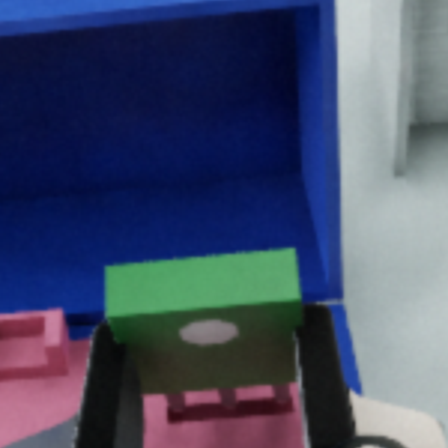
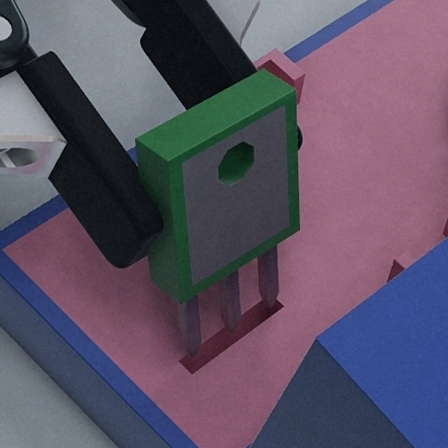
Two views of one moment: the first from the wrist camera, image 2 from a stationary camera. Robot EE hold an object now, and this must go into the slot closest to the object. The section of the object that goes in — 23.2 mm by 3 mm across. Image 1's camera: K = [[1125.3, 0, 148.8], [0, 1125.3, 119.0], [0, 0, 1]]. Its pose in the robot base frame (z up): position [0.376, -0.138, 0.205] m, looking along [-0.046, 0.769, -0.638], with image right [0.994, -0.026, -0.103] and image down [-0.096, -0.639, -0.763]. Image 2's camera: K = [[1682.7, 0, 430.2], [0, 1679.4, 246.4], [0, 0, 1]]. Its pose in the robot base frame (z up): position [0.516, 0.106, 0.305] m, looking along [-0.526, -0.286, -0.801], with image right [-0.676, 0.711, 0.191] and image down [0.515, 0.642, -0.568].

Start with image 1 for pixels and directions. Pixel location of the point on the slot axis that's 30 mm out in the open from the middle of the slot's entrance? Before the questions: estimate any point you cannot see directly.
(220,308)
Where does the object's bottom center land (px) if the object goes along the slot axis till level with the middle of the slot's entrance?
(231,409)
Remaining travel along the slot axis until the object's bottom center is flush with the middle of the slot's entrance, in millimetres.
1.4 mm
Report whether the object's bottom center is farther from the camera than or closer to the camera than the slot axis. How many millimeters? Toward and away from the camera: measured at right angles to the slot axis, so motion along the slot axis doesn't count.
0.1 mm farther
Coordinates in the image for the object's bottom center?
(231,405)
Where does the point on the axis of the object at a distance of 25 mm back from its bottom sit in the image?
(218,354)
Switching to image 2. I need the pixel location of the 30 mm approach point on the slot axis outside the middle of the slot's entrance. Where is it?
(247,247)
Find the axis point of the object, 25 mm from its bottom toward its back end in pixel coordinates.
(225,236)
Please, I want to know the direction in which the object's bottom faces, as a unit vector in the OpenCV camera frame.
[-0.03, 0.74, 0.67]
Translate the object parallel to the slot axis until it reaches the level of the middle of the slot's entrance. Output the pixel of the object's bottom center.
(231,334)
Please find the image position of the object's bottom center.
(232,330)
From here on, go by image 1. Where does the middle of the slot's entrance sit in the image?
(230,409)
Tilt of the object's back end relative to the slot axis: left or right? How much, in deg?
3° left
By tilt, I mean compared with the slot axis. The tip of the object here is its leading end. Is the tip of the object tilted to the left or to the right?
The tip is tilted to the right.
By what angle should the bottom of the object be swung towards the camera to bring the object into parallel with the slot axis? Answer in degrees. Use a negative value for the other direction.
15
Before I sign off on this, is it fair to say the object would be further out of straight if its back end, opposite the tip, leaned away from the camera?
No
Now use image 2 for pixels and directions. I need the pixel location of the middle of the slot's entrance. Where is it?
(232,333)
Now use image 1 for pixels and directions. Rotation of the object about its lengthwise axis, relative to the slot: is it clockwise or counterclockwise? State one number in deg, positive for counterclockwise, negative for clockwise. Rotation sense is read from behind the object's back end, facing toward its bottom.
-2
